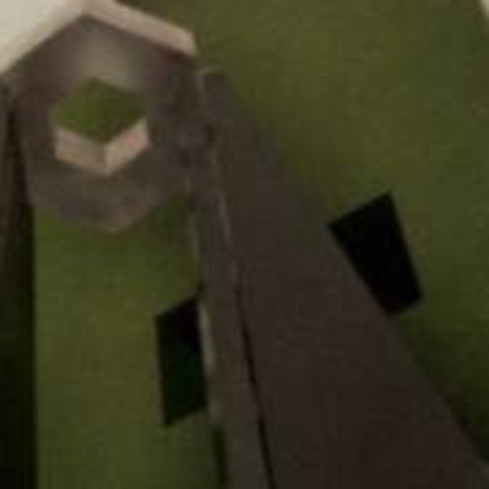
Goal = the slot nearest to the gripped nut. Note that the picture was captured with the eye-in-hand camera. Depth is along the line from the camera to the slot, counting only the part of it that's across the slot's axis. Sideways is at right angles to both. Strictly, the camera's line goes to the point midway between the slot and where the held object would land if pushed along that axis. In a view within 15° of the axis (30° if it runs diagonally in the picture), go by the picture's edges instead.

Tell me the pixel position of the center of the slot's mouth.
(278, 308)
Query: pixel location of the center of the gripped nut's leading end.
(159, 185)
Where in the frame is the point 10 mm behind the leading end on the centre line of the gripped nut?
(44, 46)
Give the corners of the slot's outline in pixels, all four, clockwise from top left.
(155, 316), (389, 191), (423, 299), (163, 428)
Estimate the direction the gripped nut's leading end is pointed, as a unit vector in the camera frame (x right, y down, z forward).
[0.59, 0.75, 0.29]
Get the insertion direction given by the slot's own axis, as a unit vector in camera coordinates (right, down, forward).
[0.58, 0.63, 0.51]
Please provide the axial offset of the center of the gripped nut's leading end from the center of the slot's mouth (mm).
10 mm
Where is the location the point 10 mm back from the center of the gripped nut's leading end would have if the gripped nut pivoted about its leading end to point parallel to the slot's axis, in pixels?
(41, 70)
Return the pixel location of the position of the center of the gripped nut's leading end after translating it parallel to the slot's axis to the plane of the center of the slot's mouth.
(257, 280)
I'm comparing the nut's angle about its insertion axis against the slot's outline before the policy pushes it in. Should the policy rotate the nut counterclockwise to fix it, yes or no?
No.
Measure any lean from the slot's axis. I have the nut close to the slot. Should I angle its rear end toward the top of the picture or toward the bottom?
Bottom
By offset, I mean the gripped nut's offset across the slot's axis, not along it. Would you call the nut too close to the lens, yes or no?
No
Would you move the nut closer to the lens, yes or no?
Yes
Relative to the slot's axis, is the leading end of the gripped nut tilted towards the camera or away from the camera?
Towards
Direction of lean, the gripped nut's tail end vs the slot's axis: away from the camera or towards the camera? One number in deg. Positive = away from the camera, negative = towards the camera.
13
